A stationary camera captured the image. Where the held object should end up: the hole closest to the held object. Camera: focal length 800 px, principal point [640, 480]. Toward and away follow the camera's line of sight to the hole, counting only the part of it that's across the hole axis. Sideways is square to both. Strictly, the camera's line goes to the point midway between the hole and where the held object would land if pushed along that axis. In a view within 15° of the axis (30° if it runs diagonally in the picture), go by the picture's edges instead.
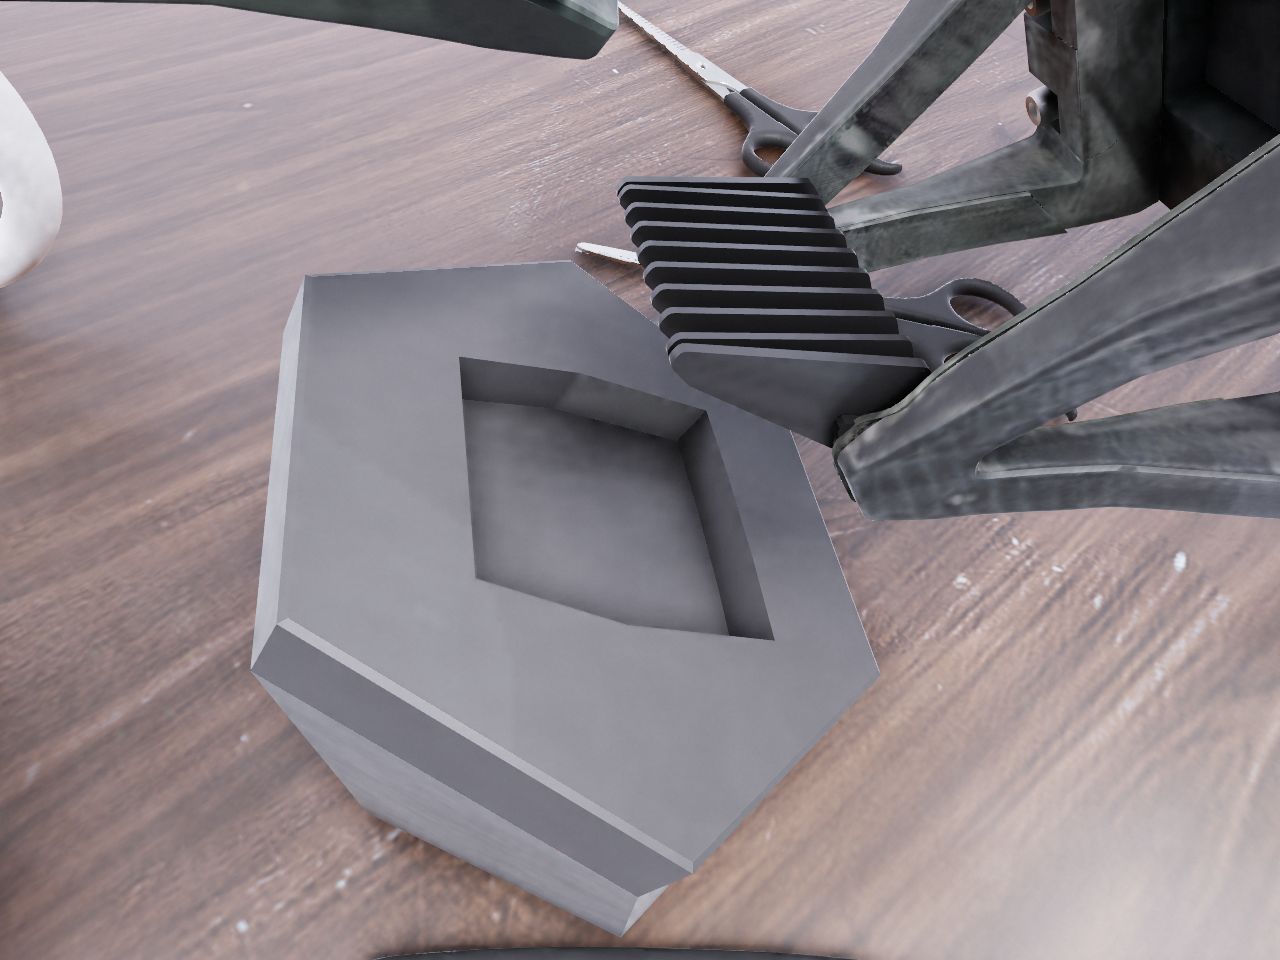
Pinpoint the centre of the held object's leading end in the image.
[767, 350]

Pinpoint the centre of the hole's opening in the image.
[617, 489]

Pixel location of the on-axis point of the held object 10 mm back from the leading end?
[813, 303]

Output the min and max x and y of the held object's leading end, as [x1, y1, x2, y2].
[610, 199, 918, 511]

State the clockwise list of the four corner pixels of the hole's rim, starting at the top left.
[457, 336], [708, 411], [777, 641], [477, 608]

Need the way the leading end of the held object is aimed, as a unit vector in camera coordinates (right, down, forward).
[-0.60, 0.60, 0.53]

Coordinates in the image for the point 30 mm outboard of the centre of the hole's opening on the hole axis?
[718, 382]

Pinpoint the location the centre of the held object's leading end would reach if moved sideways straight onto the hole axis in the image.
[748, 350]

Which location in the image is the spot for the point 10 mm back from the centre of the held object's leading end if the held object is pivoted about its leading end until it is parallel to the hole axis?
[811, 304]

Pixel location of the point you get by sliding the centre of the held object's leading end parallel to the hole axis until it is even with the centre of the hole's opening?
[637, 485]

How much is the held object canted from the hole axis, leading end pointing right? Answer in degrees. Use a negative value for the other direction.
-1

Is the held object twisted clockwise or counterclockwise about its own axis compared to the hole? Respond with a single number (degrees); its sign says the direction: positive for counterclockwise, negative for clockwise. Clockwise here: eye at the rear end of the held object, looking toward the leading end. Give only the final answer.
-3

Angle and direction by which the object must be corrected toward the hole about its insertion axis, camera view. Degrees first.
3° counterclockwise

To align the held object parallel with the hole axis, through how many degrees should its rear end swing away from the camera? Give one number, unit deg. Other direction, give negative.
-7

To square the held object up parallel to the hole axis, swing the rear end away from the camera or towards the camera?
towards

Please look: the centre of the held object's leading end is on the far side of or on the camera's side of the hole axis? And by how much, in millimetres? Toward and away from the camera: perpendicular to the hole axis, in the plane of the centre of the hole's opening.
4 mm to the far side

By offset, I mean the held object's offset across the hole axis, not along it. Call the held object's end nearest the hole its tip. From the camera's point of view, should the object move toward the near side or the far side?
Toward the near side.

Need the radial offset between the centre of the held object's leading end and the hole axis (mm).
5
